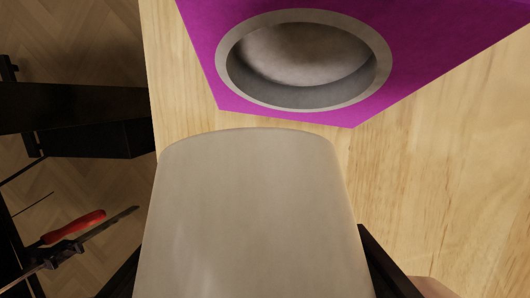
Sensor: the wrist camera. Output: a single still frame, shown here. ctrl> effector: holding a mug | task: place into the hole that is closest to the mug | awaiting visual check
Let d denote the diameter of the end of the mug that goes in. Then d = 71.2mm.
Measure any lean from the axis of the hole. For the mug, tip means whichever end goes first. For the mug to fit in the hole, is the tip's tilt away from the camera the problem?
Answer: Yes
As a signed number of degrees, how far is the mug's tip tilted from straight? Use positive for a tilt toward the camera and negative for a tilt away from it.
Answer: -6°
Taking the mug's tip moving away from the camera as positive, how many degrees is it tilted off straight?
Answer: 6°
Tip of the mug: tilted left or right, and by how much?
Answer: Left by 11°
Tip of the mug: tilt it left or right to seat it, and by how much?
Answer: Right by 11°
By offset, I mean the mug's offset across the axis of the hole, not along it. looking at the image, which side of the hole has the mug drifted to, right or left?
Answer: left
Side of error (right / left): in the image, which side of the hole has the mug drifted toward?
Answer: Left
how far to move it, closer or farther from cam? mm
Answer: farther, 11.1 mm
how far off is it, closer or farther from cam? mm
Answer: closer, 11.1 mm
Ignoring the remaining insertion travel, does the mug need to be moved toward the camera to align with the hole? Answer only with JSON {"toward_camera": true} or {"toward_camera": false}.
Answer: {"toward_camera": false}
